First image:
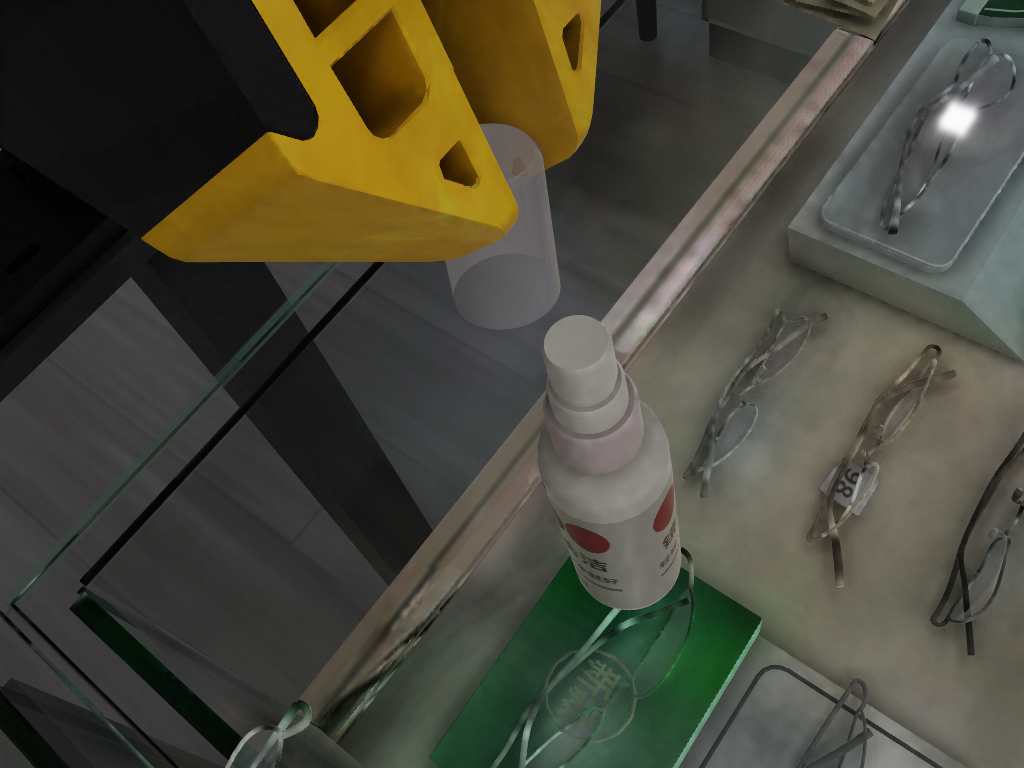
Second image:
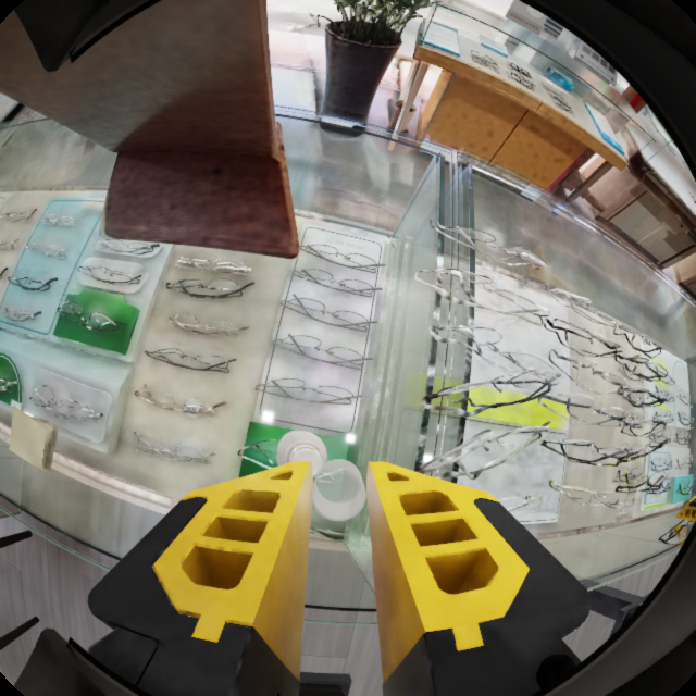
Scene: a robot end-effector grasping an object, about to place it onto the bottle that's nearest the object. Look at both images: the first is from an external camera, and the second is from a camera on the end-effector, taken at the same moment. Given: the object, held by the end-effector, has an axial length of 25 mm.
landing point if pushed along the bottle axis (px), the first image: [533, 377]
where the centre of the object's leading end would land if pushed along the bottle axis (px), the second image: [329, 472]
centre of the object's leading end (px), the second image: [338, 481]
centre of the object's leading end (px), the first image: [506, 290]
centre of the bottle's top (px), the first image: [576, 341]
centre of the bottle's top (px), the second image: [307, 464]
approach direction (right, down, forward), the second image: [-0.18, 0.25, 0.95]
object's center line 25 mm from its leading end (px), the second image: [338, 496]

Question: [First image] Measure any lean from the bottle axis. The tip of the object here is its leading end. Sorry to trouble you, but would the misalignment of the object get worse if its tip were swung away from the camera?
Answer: No

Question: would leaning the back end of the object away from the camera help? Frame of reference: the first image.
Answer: no
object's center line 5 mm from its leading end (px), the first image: [502, 266]

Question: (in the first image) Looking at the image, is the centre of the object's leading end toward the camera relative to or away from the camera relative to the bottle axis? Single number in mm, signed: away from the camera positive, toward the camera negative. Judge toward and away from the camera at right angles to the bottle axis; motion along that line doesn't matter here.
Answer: -5

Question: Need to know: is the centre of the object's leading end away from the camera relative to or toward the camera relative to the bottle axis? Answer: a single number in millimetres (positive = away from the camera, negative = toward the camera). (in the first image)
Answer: -5
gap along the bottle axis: 26 mm
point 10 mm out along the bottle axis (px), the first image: [569, 308]
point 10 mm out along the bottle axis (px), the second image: [309, 466]

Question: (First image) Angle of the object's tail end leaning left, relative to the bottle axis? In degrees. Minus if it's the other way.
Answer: -4

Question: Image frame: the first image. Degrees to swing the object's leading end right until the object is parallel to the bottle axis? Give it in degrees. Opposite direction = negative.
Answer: 4

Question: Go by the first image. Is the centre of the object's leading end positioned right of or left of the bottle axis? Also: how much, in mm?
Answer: left, 9 mm

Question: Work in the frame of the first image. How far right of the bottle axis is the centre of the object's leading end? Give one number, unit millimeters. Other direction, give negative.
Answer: -9
